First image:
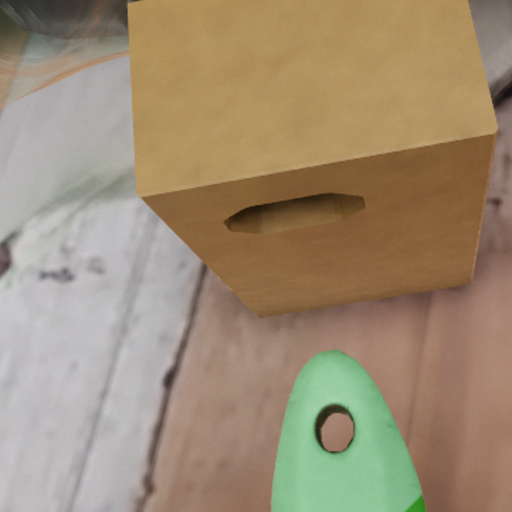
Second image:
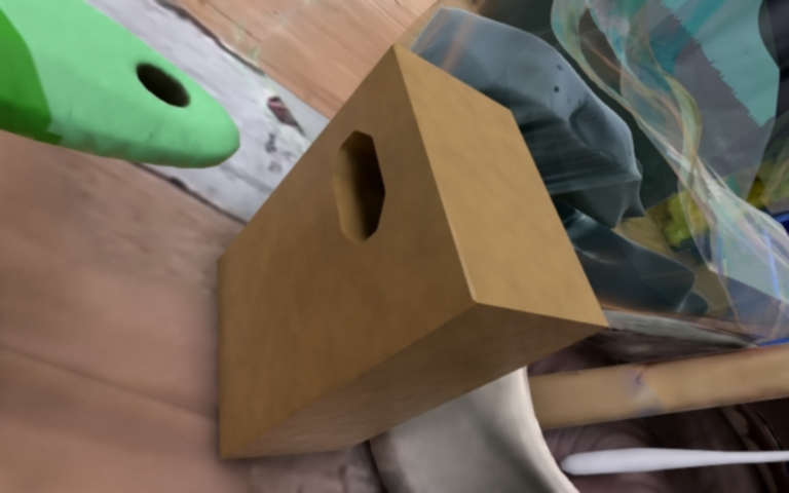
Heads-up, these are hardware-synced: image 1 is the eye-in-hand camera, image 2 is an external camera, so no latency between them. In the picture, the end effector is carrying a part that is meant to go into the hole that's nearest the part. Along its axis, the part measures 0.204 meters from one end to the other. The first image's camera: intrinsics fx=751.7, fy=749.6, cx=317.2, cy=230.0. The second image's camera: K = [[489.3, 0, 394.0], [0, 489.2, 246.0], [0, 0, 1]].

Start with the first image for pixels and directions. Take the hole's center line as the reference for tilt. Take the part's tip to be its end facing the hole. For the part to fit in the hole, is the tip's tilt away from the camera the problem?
Yes
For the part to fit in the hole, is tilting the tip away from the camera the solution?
No
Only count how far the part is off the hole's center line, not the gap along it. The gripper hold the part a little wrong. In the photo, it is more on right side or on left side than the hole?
Right side
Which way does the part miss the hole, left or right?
right
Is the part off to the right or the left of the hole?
It's off to the right.
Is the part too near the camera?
Yes
